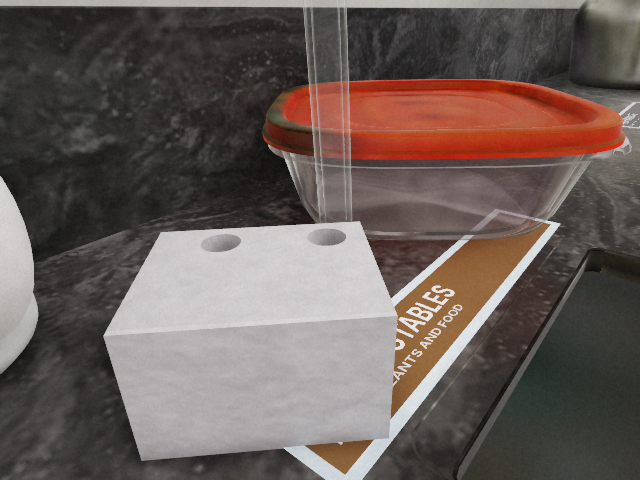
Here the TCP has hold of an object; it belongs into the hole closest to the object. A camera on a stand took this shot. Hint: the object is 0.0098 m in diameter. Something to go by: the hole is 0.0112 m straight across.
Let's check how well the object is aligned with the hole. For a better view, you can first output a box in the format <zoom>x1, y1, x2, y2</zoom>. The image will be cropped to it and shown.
<zoom>250, 90, 430, 270</zoom>
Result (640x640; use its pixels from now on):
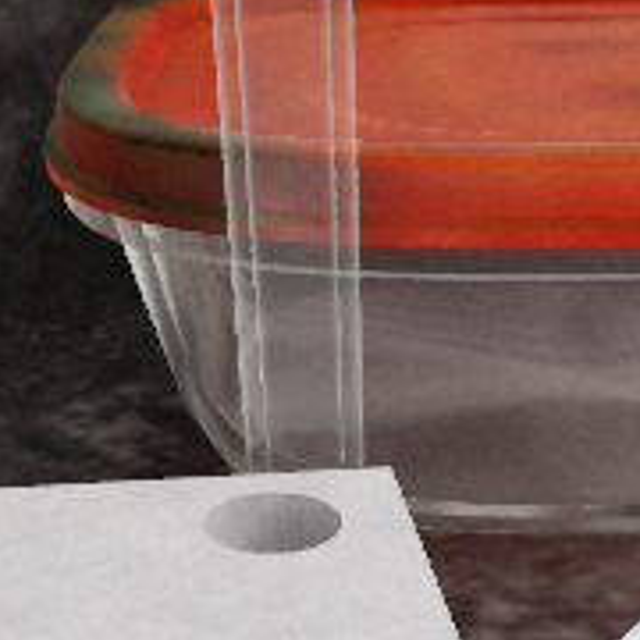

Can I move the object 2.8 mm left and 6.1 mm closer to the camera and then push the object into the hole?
Not yet. Tilt the object's back end 2 deg right and 5 deg farther from the camera, pivoting on its lower end. Then make that move, and guide it straight in.
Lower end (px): [305, 457]
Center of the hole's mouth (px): [272, 521]
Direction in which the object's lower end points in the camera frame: [0.06, 0.85, 0.53]
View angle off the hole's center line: 64 deg
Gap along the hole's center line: 2.9 mm
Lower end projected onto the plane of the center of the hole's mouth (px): [305, 489]
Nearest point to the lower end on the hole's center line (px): [272, 489]
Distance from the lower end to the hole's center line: 6.7 mm
